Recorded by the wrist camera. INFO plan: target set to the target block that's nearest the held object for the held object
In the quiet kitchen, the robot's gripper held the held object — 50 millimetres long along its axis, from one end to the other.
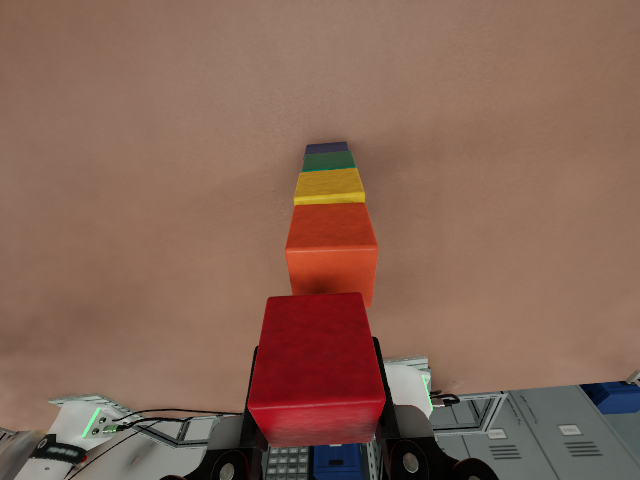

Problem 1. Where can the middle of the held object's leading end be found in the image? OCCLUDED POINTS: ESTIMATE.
x=316, y=320
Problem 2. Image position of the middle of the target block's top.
x=332, y=282
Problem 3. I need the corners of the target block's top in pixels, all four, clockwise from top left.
x=284, y=250, x=379, y=247, x=371, y=309, x=294, y=310
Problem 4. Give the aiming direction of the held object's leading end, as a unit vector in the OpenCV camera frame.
[-0.03, -0.59, 0.80]
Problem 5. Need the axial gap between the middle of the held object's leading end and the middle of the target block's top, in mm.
15 mm
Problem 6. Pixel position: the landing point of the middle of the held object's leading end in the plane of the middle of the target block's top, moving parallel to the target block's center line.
x=317, y=299
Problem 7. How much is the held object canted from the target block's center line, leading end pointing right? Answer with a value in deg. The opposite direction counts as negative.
-3
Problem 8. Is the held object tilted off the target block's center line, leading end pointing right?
No
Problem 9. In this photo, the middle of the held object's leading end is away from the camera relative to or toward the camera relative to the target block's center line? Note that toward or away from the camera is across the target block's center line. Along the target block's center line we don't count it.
Away
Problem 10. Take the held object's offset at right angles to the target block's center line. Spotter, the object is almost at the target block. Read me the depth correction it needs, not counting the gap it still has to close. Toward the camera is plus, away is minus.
+15 mm
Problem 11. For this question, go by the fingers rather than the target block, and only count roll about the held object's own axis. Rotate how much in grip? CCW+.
+2°
